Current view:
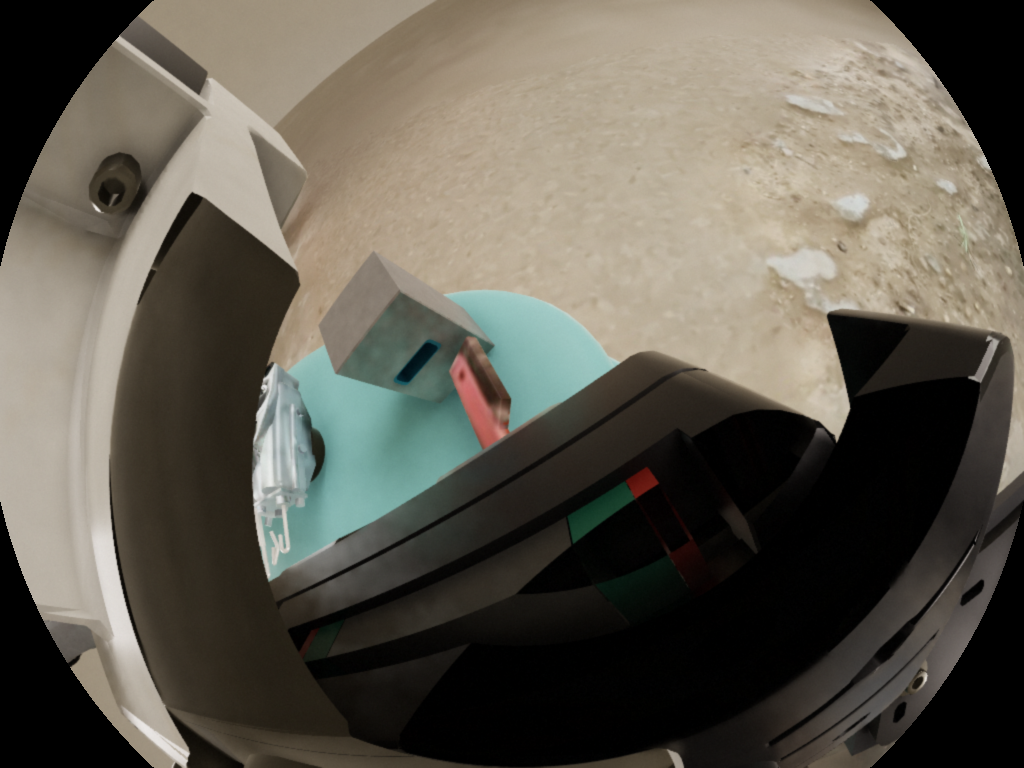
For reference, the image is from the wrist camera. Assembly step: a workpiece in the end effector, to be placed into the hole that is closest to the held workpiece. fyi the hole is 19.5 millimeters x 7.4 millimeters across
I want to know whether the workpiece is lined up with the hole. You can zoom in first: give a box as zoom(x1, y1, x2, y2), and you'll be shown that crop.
zoom(360, 250, 580, 470)
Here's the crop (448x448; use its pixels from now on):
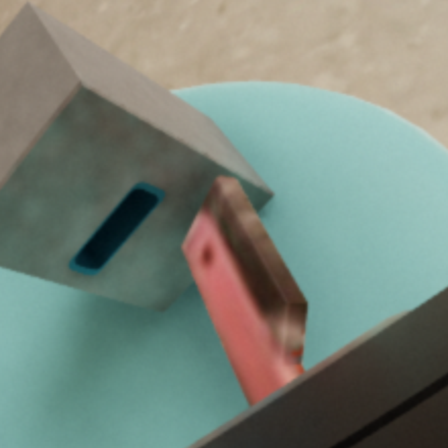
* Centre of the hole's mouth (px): [115, 230]
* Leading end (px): [206, 210]
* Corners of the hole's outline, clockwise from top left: [136, 185], [161, 198], [97, 271], [70, 263]
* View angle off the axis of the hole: 50°
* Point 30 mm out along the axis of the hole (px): [191, 351]
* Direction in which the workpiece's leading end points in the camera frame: [-0.43, -0.74, 0.52]
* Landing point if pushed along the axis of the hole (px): [196, 197]
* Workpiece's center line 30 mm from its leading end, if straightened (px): [292, 325]
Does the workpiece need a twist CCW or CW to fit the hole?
It needs a 22° twist CW.
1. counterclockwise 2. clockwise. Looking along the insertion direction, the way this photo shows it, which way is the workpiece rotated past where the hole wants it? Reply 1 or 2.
1
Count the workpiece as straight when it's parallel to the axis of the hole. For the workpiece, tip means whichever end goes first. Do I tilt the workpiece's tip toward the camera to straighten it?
Yes.
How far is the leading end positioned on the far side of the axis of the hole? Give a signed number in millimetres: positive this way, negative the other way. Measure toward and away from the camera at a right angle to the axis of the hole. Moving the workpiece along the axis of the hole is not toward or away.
5.7
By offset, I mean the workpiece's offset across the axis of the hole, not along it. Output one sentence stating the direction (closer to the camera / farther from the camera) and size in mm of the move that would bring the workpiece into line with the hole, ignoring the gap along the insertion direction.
Move it 5.7 mm closer to the camera.
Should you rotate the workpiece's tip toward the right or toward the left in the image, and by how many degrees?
Toward the left, 8°
